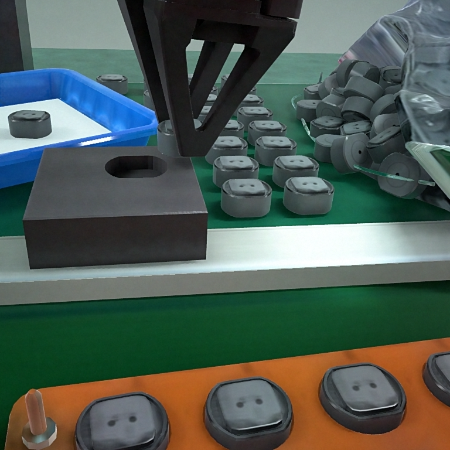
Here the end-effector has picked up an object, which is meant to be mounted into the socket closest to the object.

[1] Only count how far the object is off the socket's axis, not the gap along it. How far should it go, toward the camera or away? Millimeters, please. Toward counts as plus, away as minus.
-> +9.1 mm

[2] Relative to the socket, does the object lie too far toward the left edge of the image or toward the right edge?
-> It lies too far toward the right edge.

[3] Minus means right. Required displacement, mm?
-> 24.9 mm

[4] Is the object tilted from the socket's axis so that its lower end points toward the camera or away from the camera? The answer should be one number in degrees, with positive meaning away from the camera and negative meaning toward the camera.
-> 1

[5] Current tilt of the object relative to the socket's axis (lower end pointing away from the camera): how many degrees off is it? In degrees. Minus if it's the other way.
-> 1

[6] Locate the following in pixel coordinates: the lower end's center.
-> [183, 149]

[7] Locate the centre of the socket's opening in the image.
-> [136, 166]

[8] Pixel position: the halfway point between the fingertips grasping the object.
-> [183, 146]

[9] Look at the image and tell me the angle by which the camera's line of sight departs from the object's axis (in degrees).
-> 68

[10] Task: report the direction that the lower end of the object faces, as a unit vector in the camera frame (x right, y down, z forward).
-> [-0.03, 0.86, 0.51]

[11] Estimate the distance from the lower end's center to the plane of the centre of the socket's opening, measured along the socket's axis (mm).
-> 6.0

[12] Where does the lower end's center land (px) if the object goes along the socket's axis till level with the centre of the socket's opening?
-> [183, 159]
